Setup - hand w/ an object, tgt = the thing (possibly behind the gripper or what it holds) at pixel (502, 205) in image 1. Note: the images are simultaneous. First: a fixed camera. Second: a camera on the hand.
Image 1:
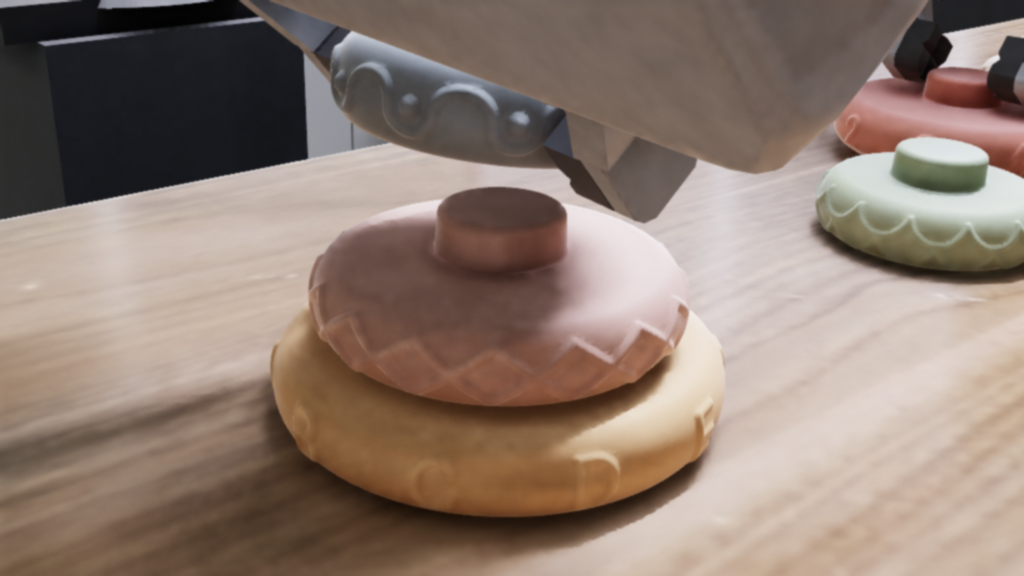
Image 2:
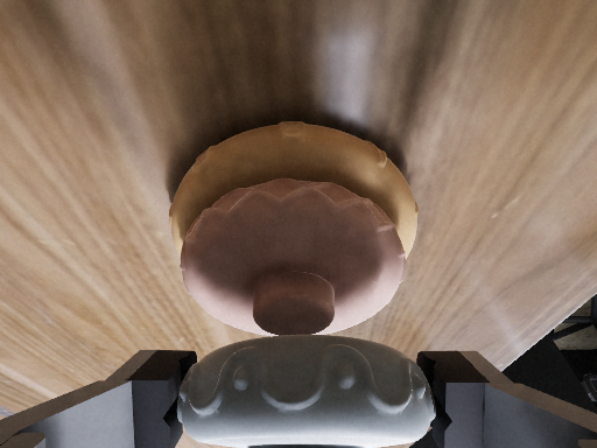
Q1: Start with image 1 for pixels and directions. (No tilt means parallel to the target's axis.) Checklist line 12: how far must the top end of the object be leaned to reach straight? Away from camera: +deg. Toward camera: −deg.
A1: -3.9°
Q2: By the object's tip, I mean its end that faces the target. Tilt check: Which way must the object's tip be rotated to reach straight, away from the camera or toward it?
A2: The tip must be rotated 3.9° away from the camera.
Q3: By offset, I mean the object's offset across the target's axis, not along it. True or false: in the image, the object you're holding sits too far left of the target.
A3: True
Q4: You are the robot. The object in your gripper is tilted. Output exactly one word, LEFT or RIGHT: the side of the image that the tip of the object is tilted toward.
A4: LEFT
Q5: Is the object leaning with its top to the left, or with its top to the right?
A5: Top to the right
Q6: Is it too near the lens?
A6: No
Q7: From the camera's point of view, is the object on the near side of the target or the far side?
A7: The far side.
